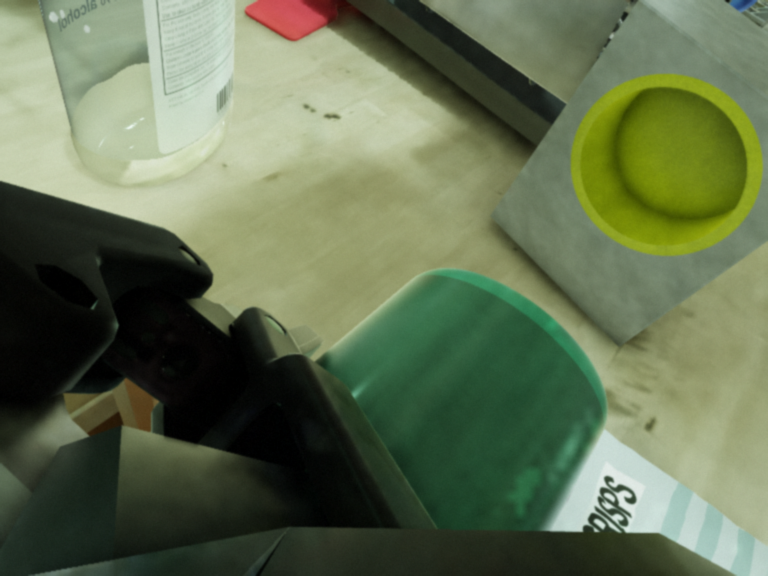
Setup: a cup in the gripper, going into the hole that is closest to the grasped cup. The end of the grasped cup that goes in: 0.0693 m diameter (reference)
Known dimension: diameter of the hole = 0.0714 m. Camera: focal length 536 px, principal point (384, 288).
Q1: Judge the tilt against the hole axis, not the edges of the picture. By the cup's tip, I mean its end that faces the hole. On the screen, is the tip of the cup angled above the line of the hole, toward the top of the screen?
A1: Yes
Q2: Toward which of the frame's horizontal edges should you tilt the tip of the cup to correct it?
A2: Toward the bottom edge
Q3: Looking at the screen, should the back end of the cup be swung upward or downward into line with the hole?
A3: upward
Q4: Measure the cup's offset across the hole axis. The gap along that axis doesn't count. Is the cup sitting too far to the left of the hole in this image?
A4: No
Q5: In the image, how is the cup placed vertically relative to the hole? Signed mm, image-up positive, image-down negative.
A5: -2 mm
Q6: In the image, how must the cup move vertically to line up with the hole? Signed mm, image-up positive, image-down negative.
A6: +2 mm
